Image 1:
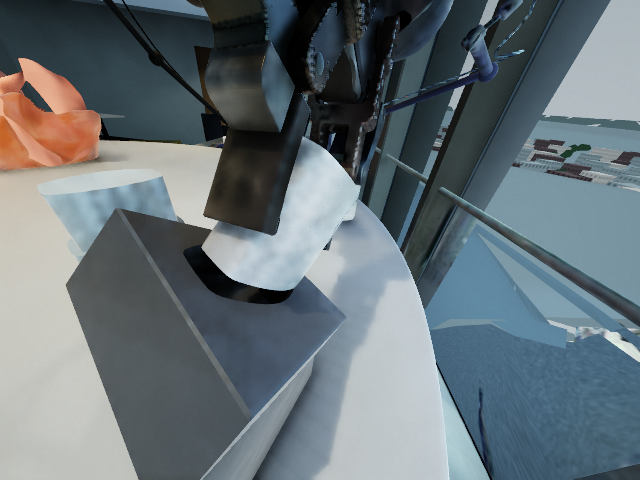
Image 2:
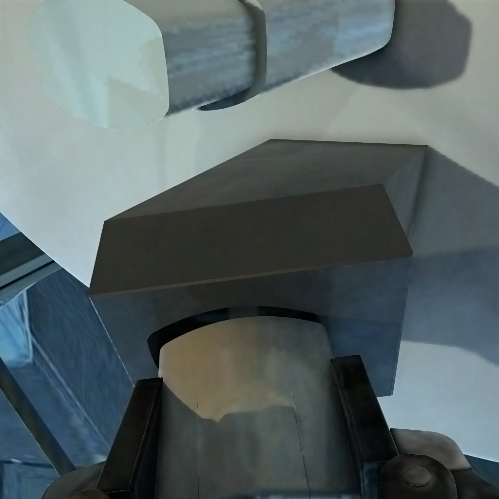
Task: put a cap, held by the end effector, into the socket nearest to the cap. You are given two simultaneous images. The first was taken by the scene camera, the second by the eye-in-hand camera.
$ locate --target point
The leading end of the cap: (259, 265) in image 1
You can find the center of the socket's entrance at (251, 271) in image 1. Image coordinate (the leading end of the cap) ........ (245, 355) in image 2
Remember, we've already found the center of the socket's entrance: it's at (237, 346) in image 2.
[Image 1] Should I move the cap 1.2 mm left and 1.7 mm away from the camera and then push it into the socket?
No. That move goes the wrong way. Swing the cap's back end 3° right and 2° towards the camera, pivoting on its leading end. Move the cap 1.2 mm left and 1.7 mm towards the camera. Then slide it straight in.
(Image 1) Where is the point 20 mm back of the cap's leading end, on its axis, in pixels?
(288, 224)
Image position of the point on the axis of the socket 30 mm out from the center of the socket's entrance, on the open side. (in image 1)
(299, 209)
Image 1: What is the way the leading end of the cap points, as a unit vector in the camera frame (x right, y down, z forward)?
[-0.58, 0.81, 0.07]
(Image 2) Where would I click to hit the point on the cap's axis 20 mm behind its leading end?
(250, 420)
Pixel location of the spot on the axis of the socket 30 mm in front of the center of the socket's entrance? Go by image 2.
(243, 452)
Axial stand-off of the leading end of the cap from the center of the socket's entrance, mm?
3.0 mm
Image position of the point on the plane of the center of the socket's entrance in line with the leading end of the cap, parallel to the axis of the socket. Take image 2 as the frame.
(245, 346)
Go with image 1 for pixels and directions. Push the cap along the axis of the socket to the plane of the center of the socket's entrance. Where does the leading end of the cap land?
(255, 271)
